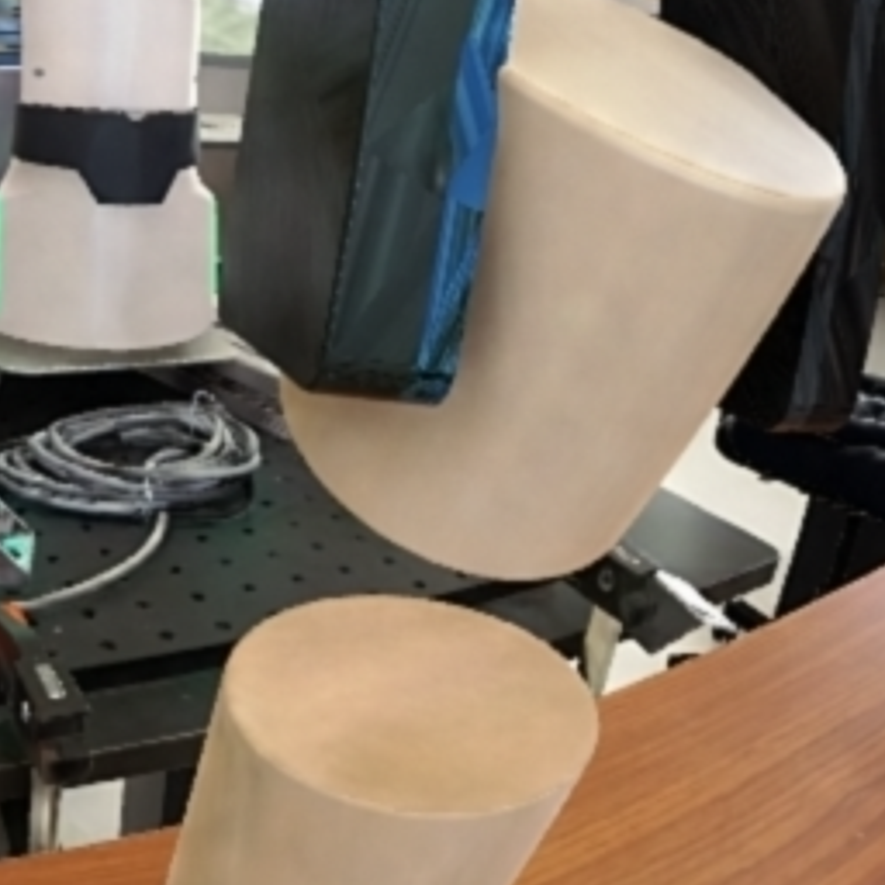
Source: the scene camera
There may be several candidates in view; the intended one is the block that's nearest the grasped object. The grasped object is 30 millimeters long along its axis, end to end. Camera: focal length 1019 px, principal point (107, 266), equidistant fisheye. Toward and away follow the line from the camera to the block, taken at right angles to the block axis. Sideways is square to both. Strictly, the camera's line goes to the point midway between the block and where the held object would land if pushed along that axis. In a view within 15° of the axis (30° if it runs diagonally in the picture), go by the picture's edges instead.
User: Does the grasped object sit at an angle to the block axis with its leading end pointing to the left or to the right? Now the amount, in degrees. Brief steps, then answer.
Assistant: Leading end at (462, 428)
30 mm back along its center line: (645, 62)
If it were straight, that would be at (510, 10)
The difference has a component of 128.6 px to the right
At about 15.29 px/mm, that's 128.6 / 15.29 = 8.4 mm
Its rear end leans asin(8.4 / 30) = 16° that way, so its leading end points to the left
=> 16 degrees left
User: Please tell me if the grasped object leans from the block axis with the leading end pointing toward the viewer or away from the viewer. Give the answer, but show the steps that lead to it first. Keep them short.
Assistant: If it were straight, the grasped object would be seen about 71° from end-on
It's seen about 53° from end-on
Its rear end leans 71 - 53 = 18° toward the viewer, so its leading end points away from the viewer
=> away
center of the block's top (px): (414, 686)
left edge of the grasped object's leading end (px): (282, 356)
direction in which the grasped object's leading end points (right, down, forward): [-0.19, 0.79, 0.58]
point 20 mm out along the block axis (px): (460, 461)
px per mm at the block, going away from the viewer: 6.8
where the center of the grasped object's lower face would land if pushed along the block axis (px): (412, 681)
